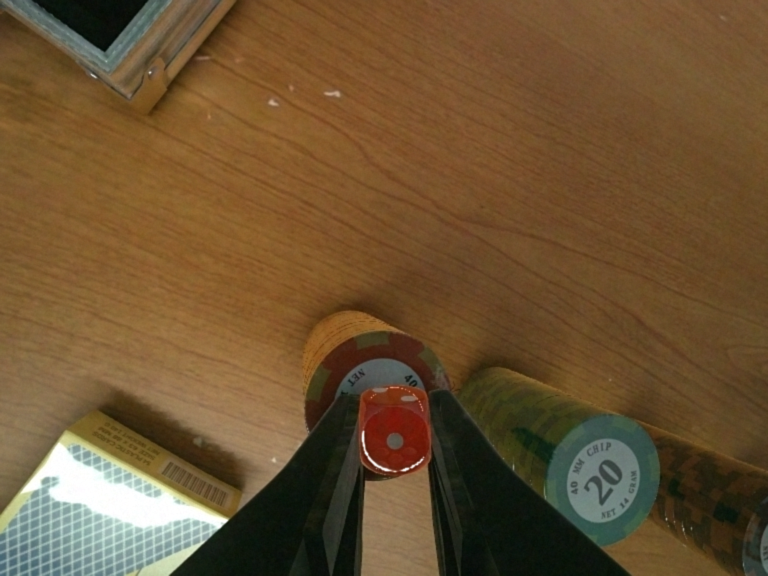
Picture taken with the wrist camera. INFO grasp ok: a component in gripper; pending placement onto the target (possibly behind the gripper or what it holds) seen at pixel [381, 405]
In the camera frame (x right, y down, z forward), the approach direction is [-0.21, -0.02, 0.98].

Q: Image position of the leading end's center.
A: [394, 414]

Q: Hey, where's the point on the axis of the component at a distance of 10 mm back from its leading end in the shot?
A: [394, 430]

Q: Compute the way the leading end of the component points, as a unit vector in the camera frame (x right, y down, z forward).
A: [0.02, -0.05, 1.00]

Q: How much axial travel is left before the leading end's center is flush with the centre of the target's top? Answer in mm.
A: 2.1 mm

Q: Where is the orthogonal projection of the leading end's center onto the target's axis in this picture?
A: [382, 408]

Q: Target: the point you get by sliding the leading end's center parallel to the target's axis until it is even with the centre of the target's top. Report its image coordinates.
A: [392, 411]

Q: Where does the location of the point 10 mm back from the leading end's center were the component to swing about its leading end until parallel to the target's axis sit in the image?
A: [404, 428]

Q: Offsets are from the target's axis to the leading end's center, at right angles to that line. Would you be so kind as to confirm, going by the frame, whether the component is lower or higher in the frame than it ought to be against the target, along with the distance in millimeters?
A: Lower, 1.8 mm

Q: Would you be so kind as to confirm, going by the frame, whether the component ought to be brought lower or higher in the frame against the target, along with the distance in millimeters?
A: Higher, 1.8 mm

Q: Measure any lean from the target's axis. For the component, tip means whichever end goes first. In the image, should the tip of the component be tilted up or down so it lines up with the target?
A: down

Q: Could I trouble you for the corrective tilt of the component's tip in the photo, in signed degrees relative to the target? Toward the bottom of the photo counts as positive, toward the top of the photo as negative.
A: +2°
